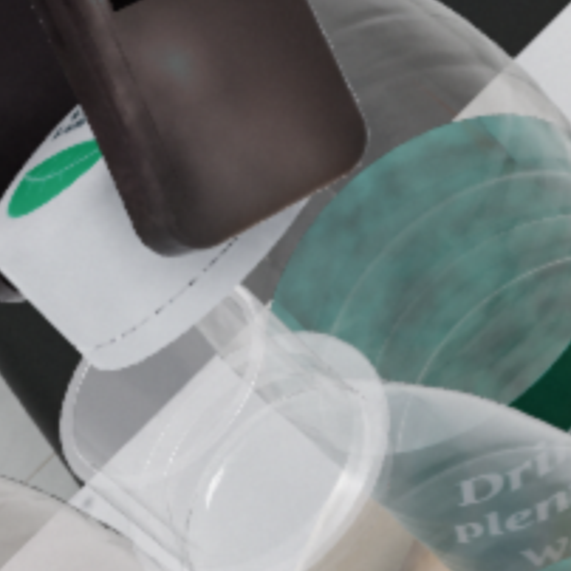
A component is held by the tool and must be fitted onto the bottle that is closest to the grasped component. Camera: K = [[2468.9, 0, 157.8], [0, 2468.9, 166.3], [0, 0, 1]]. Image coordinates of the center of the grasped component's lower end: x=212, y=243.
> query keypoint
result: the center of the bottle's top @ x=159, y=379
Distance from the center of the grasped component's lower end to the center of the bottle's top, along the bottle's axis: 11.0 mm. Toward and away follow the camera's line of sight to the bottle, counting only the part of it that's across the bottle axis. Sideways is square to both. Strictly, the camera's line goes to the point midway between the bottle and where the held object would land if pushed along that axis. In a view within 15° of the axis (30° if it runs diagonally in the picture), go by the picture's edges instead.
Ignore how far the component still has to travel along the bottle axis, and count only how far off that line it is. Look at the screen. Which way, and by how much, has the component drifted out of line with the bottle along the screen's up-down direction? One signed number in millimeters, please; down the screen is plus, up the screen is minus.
-13.4 mm
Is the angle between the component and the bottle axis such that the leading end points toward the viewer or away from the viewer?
toward
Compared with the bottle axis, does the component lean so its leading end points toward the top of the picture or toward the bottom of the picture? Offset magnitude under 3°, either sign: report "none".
none
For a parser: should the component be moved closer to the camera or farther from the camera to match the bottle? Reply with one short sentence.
It should be moved farther from the camera.
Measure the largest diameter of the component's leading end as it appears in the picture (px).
339 px
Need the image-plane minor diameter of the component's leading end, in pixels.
88 px
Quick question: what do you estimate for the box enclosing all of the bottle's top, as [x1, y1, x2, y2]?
[58, 273, 265, 491]
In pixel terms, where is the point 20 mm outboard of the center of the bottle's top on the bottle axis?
x=38, y=271
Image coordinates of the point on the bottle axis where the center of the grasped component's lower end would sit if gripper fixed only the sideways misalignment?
x=94, y=321
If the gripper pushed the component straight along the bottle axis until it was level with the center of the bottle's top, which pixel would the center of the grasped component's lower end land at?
x=276, y=305
